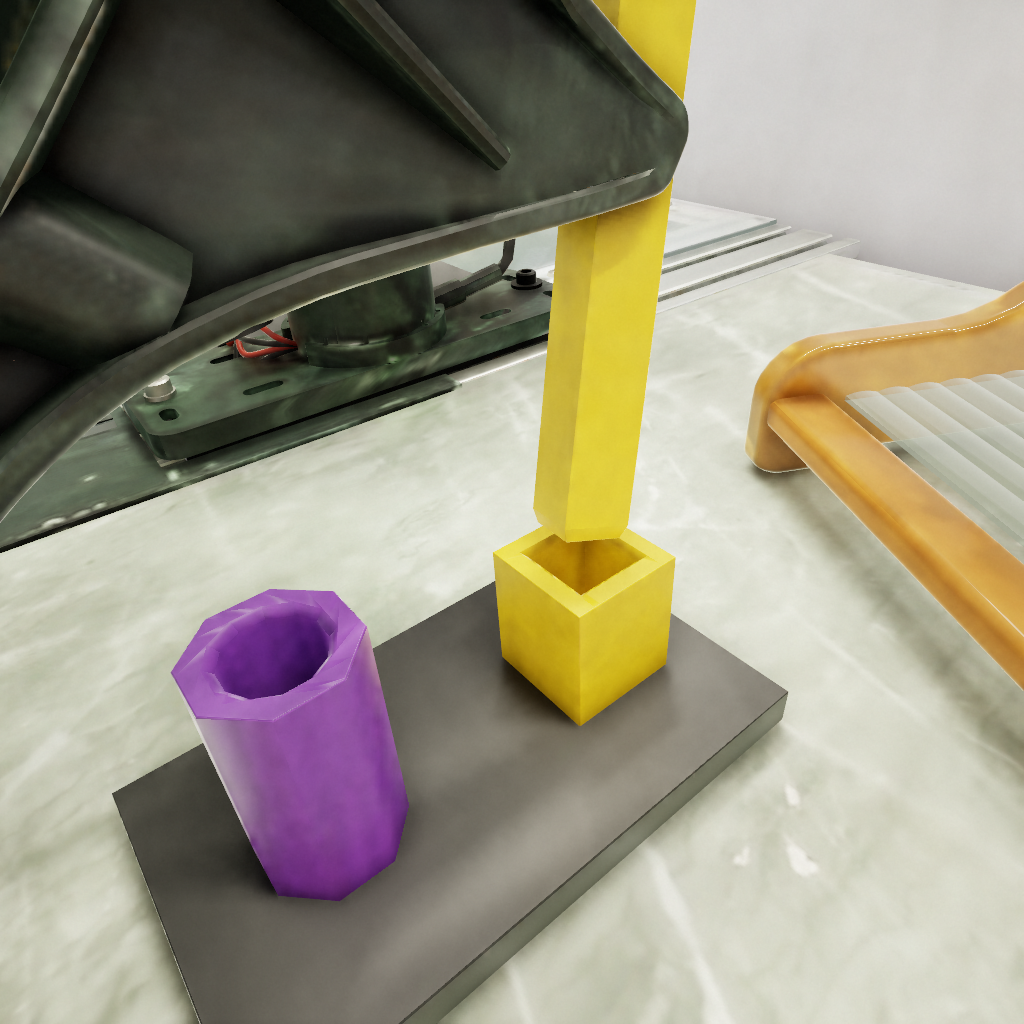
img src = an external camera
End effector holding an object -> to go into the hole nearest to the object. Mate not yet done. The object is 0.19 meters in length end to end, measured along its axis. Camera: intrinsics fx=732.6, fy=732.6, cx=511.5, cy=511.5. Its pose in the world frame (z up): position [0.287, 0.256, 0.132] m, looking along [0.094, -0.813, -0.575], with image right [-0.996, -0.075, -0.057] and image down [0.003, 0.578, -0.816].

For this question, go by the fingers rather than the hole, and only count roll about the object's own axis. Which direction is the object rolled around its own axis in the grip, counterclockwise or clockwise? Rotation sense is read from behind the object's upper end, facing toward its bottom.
clockwise
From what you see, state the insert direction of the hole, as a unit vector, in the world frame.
[0.00, 0.00, -1.00]
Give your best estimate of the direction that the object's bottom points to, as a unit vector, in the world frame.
[0.11, 0.32, -0.94]
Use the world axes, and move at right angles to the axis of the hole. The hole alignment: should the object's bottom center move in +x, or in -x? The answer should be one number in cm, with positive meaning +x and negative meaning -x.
-0.09
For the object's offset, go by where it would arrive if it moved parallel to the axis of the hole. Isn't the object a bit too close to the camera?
No
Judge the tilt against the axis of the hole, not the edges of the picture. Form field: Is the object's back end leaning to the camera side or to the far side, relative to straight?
The back end leans 19° to the far side.
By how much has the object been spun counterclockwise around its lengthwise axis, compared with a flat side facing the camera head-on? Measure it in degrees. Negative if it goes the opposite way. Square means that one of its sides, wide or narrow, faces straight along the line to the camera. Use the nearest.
32
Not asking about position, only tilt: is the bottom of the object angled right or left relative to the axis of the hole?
left
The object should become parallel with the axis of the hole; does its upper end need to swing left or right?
left
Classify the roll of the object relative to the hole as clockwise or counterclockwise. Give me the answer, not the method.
clockwise
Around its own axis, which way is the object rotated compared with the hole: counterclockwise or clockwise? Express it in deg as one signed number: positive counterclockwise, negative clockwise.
-14
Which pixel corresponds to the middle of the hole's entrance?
(582, 554)
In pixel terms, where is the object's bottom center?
(578, 530)
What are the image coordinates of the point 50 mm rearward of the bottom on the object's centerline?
(607, 265)
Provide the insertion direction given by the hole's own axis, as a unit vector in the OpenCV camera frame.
[0.06, 0.82, 0.57]
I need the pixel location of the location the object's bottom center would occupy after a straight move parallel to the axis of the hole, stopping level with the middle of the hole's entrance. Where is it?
(578, 548)
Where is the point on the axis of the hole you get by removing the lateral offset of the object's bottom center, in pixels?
(582, 536)
